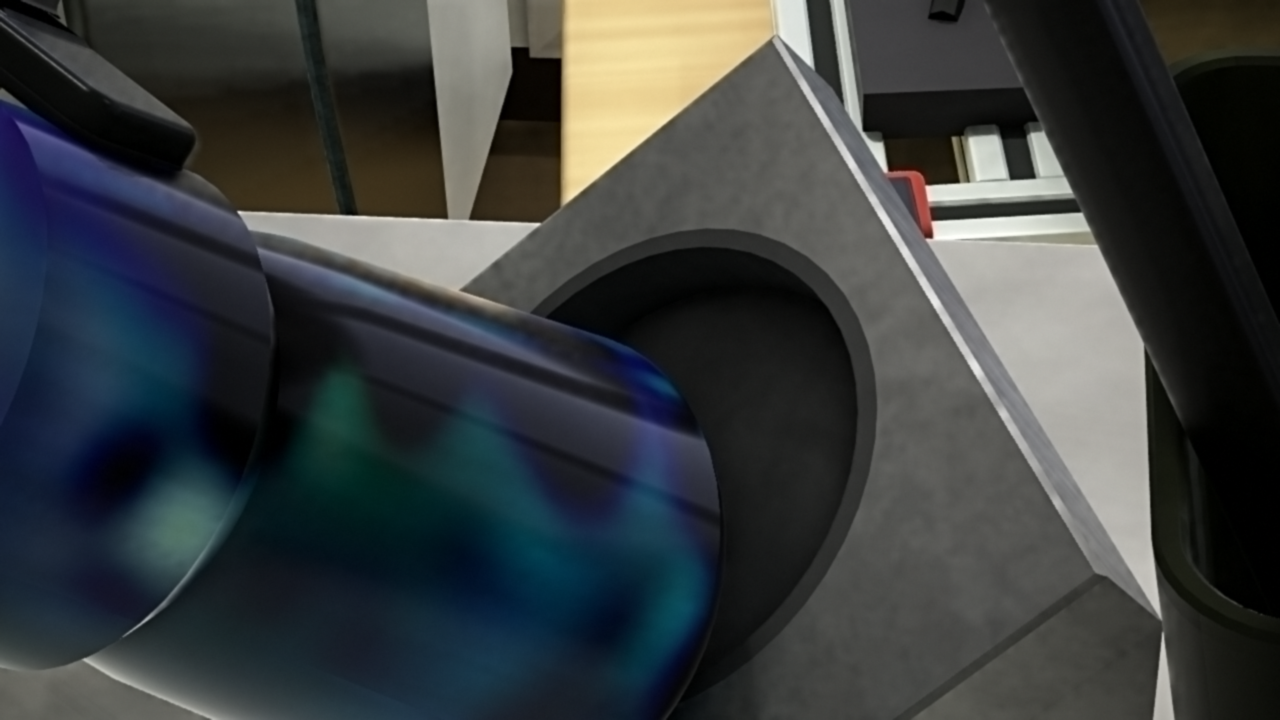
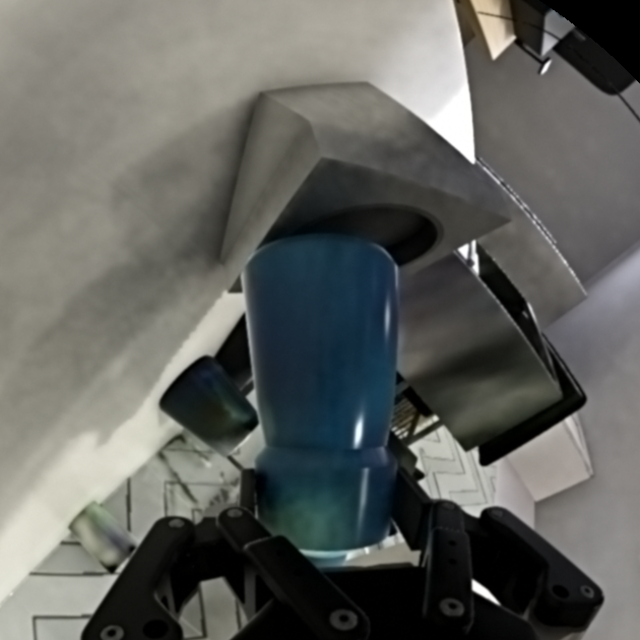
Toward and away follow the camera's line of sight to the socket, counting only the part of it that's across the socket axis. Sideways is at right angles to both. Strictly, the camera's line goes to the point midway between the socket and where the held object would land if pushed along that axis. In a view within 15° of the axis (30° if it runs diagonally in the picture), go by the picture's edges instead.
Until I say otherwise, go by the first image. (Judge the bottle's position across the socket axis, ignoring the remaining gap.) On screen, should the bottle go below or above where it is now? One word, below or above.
above
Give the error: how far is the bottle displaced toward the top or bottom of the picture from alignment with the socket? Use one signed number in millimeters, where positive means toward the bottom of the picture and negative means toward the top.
+22 mm
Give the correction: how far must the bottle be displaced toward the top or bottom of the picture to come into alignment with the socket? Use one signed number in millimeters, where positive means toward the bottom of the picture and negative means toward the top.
-22 mm
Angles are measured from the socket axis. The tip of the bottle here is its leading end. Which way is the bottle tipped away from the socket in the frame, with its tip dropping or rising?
rising
